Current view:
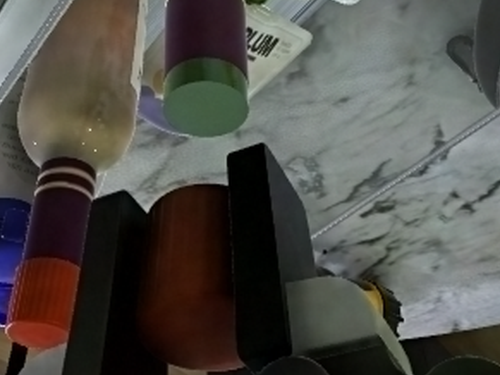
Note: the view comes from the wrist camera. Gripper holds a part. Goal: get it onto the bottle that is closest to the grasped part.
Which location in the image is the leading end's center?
(208, 225)
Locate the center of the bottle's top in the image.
(205, 110)
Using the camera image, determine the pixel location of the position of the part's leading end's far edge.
(208, 264)
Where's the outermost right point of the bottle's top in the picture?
(249, 110)
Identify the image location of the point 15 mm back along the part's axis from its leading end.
(207, 297)
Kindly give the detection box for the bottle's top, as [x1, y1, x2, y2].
[162, 81, 248, 137]
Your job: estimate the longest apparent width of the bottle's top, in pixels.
86
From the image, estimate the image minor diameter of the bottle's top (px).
56
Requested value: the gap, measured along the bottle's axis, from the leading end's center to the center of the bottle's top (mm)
34.9
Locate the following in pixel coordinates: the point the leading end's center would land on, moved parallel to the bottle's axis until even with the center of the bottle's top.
(207, 88)
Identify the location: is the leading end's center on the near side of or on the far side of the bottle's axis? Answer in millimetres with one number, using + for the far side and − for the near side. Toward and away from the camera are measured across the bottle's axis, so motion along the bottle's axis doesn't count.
-7.9
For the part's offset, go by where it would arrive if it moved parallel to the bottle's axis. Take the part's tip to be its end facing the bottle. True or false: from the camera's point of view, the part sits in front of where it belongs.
True
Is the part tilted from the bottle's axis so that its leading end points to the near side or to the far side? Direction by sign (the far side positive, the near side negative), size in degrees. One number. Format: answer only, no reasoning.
8
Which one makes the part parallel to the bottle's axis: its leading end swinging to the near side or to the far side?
Near side
